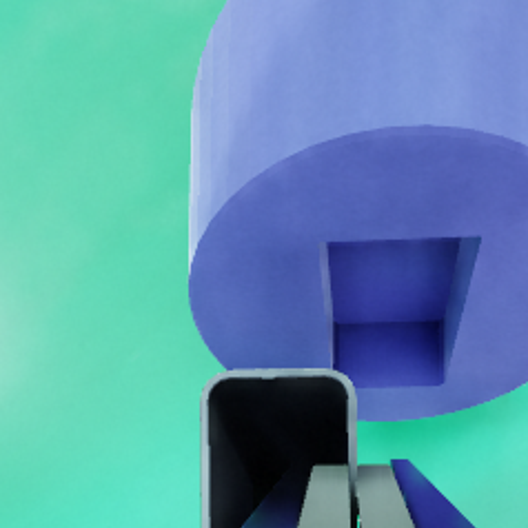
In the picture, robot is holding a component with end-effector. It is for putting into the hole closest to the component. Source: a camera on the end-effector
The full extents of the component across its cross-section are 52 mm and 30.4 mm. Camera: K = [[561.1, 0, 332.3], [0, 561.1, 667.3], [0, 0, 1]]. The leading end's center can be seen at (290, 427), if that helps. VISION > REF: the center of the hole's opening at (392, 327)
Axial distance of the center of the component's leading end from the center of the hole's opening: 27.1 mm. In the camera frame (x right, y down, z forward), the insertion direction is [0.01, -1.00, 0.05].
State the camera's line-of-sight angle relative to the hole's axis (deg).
56°

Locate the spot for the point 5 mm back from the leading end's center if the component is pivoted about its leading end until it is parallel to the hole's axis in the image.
(290, 448)

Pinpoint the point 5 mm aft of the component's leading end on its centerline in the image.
(290, 448)

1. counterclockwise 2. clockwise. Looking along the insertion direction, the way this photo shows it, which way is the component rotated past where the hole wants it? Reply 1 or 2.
2

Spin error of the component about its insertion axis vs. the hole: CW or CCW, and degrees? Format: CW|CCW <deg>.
CW 2

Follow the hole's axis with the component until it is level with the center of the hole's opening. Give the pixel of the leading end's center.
(291, 317)

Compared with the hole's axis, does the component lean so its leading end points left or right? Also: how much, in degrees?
Left, 1°

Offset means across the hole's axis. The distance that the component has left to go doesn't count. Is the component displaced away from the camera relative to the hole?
No

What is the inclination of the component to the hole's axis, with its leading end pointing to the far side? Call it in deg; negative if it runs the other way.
-2

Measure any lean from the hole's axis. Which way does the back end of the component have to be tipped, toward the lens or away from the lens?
Toward the lens

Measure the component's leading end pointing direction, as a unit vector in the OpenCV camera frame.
[-0.01, -1.00, 0.02]
